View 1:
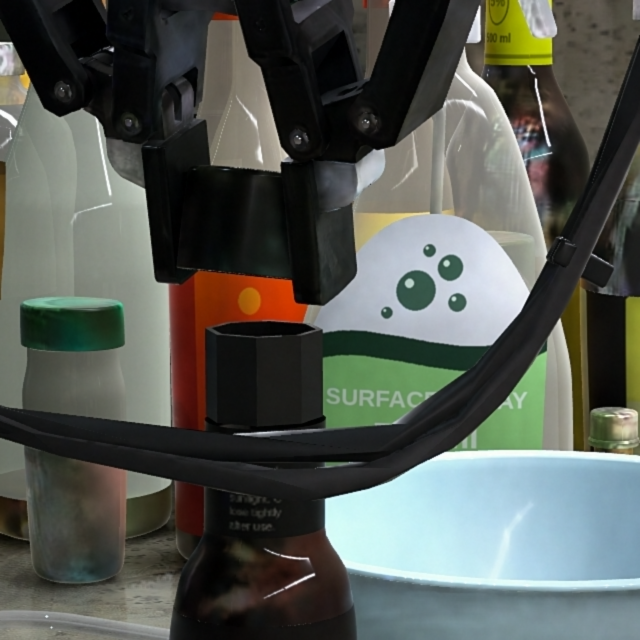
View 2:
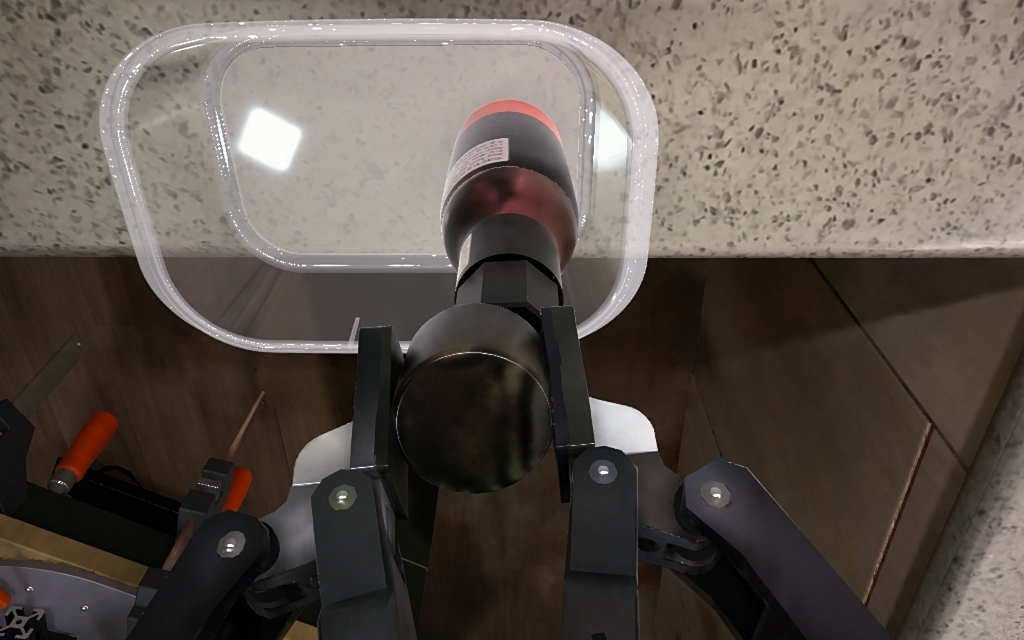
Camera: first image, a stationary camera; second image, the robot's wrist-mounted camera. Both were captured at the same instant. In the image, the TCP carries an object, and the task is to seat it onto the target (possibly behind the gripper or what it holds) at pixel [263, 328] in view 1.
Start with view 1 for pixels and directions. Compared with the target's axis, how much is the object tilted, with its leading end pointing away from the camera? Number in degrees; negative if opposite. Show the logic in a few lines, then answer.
If it were straight, the object would be seen about 83° from end-on
It's seen about 90° from end-on
Its tail end leans 90 - 83 = 7° away from the camera, so its leading end points towards the camera
So: -7
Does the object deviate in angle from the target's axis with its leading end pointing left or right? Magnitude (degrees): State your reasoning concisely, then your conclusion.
Leading end at (244, 275)
20 mm back along its center line: (253, 195)
If it were straight, that would be at (244, 194)
The difference has a component of 9.6 px right
At about 4.06 px/mm, that's 9.6 / 4.06 = 2.4 mm
Its tail end leans asin(2.4 / 20) = 7° that way, so its leading end points left
So: left, 7 deg
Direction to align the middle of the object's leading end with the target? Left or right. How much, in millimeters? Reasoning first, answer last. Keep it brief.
Leading end at (244, 275), target at (263, 328)
Gap along the axis ≈ 12.5 mm
Pushed straight on, it lands at (245, 325)
Its miss has a component of 18.6 px left
Scale that way ≈ 4.05 px/mm
Offset = 18.6 / 4.05 = 4.6 mm
So: right, 4.6 mm
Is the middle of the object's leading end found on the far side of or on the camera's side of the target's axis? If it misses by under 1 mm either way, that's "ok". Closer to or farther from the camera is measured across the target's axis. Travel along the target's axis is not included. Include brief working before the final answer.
View 1: leading end at (244, 275), target at (263, 328)
View 2: leading end at (477, 371), target at (507, 349)
Let g be the gap along the axis, d the offset away from view 1's camera, and s the offset to the right in view 1
s ≈ -4.6 mm
In view 1 it looks 13.2 mm out along the axis: 0.99 g + 0.15 d = 13.2
In view 2 it looks 5.3 mm out along the axis: 0.56 g - 0.68 d - 0.47 s = 5.3
Solving: g = 12.5 mm, d = 5.7 mm
So: far side
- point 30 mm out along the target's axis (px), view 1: (263, 207)
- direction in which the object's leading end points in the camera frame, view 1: [-0.11, 0.99, 0.01]
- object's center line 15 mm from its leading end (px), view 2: (475, 401)
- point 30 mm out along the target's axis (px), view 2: (505, 427)
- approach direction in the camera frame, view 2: [0.01, -0.52, 0.85]
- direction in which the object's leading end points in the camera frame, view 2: [-0.02, -0.37, 0.93]
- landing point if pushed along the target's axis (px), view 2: (479, 341)
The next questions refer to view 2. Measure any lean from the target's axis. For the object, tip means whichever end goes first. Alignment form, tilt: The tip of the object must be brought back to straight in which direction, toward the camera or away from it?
The tip must be brought back 10° toward the camera.
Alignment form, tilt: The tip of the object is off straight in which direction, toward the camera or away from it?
The tip is off straight by 10° away from the camera.
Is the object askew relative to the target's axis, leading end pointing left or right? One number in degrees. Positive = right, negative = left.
-1
